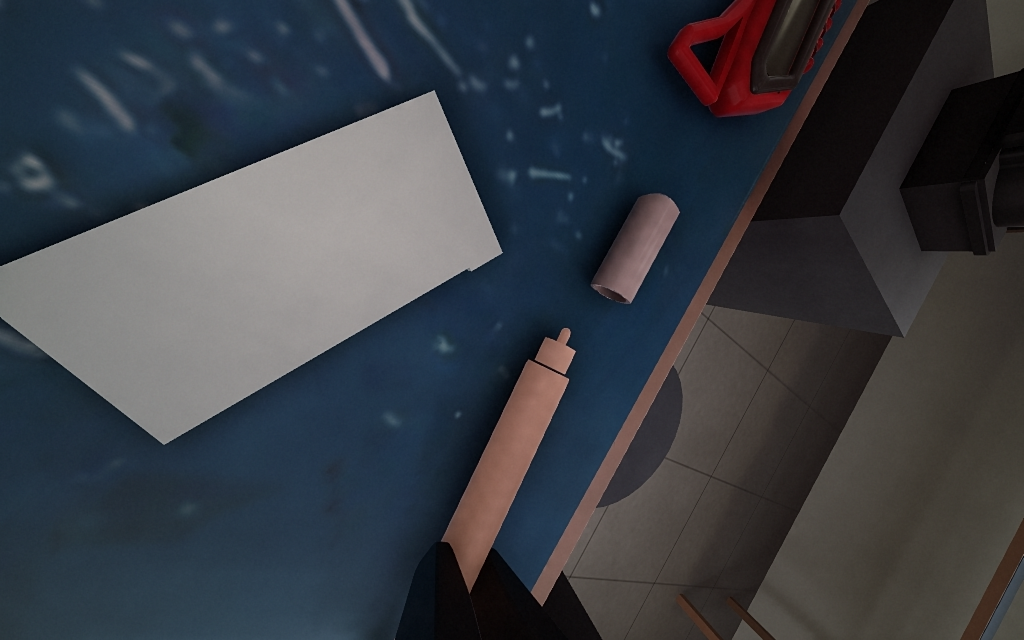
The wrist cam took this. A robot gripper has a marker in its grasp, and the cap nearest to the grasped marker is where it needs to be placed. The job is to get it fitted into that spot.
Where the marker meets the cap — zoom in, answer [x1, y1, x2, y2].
[470, 230, 710, 470]
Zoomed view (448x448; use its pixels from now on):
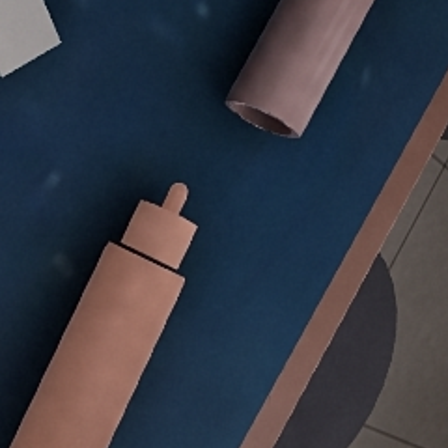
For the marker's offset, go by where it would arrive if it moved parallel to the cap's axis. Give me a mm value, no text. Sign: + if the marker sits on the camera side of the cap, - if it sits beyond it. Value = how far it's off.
4.2
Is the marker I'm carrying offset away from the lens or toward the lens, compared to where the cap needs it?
It's offset toward the lens.
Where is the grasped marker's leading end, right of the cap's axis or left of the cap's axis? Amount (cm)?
0.56 cm left
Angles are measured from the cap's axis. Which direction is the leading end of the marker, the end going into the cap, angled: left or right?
left
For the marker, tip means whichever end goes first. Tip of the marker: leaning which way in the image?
Left
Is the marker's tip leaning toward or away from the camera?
It's leaning away from the camera.
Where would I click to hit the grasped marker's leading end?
[182, 183]
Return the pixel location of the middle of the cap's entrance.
[261, 119]
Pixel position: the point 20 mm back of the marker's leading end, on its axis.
[122, 309]
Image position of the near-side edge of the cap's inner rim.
[266, 113]
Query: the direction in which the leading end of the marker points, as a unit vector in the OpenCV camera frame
[0.44, -0.89, 0.09]
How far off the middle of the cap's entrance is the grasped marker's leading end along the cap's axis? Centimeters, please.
1.45 cm
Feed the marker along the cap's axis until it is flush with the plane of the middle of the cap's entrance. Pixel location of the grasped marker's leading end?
[230, 96]
